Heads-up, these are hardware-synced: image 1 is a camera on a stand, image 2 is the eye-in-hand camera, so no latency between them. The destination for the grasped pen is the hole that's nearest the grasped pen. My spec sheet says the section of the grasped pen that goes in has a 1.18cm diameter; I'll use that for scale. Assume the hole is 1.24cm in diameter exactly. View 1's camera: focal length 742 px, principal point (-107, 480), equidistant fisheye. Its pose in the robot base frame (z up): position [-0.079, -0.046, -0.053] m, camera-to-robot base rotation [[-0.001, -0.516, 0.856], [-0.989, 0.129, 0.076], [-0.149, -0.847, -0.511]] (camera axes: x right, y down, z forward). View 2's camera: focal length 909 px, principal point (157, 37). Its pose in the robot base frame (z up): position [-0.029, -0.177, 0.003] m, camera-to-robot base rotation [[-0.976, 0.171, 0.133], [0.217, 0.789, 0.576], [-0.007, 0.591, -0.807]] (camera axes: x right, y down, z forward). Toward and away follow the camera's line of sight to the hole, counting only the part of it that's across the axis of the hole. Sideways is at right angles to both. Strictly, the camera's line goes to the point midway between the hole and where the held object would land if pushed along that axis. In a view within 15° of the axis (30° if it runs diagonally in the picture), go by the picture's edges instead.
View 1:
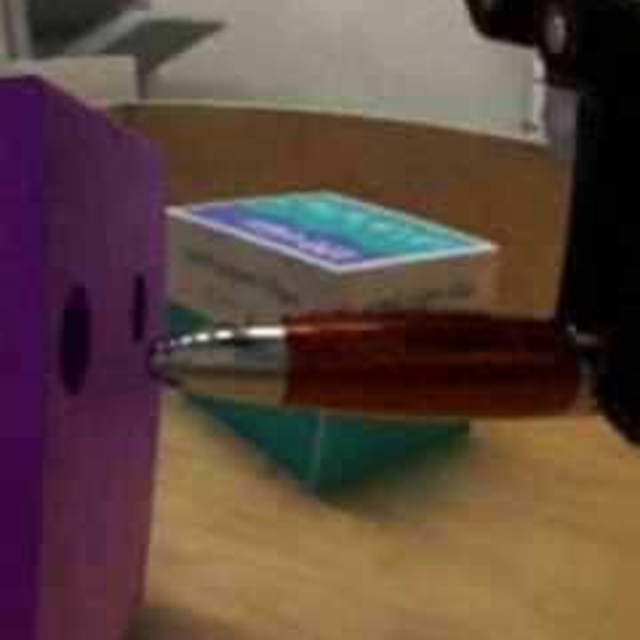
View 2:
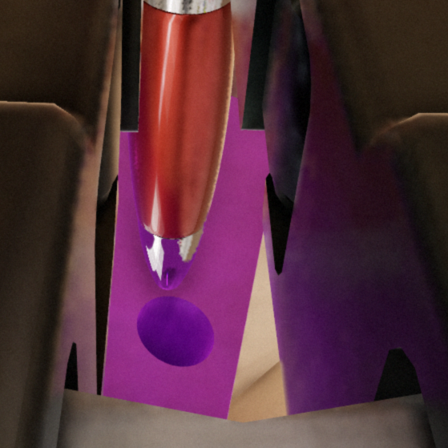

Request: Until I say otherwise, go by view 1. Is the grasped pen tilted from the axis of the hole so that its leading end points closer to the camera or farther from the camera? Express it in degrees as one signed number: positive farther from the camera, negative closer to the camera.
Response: -13

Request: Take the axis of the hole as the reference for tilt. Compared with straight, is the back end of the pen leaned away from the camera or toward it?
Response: Away from the camera

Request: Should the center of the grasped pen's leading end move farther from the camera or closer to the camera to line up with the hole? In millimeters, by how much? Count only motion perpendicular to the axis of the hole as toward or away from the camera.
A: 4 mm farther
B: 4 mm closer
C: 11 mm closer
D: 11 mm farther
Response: B

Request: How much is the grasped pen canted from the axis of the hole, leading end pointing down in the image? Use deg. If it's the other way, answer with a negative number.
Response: +6

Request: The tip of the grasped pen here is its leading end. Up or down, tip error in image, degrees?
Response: Down 6°
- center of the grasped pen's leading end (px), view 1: (146, 360)
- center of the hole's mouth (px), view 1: (76, 340)
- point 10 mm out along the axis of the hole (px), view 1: (167, 348)
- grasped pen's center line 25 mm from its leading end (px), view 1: (358, 362)
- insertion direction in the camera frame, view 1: [-0.87, -0.14, 0.48]
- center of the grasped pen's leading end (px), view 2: (167, 281)
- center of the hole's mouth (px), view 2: (175, 330)
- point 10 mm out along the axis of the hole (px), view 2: (195, 289)
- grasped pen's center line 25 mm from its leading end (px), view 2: (176, 160)
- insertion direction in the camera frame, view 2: [-0.28, 0.77, 0.57]
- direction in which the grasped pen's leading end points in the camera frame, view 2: [-0.04, 0.80, 0.59]
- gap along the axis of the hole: 7 mm
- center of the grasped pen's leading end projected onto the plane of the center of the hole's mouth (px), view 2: (154, 309)
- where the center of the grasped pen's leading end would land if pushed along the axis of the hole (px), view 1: (85, 355)
